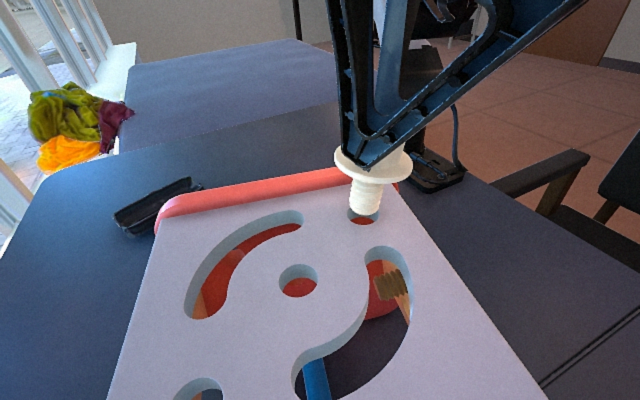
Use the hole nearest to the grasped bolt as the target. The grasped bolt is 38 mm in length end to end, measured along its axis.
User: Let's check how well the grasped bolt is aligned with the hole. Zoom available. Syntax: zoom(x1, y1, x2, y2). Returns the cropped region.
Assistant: zoom(300, 150, 400, 250)
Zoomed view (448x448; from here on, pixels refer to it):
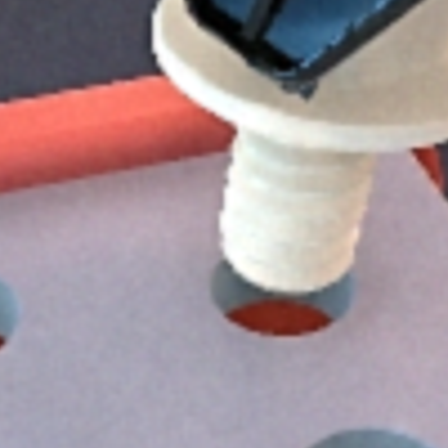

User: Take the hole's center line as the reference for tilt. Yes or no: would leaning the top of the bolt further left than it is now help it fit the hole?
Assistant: yes

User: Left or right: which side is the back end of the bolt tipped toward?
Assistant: Right

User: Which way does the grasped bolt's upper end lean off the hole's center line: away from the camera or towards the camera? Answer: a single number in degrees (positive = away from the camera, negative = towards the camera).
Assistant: +3

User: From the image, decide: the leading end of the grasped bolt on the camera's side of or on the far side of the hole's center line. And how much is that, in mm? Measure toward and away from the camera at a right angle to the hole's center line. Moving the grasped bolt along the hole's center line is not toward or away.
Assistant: camera's side, 1 mm

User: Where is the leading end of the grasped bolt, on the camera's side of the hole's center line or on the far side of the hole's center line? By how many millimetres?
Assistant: camera's side, 1 mm

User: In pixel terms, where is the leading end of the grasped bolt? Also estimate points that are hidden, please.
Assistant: (282, 262)

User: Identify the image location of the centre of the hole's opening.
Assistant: (281, 285)

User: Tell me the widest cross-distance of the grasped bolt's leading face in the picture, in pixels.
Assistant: 123 px

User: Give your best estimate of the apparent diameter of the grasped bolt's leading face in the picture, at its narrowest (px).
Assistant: 74 px

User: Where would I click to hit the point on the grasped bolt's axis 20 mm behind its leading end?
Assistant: (315, 101)

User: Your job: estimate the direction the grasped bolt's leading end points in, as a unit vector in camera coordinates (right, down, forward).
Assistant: [-0.07, 0.79, 0.60]

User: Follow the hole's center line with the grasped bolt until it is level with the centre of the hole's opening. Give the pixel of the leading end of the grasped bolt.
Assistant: (281, 290)

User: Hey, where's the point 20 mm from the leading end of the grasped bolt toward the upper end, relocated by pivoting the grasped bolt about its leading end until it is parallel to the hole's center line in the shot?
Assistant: (286, 105)

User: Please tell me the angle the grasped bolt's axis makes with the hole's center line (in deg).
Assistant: 9°
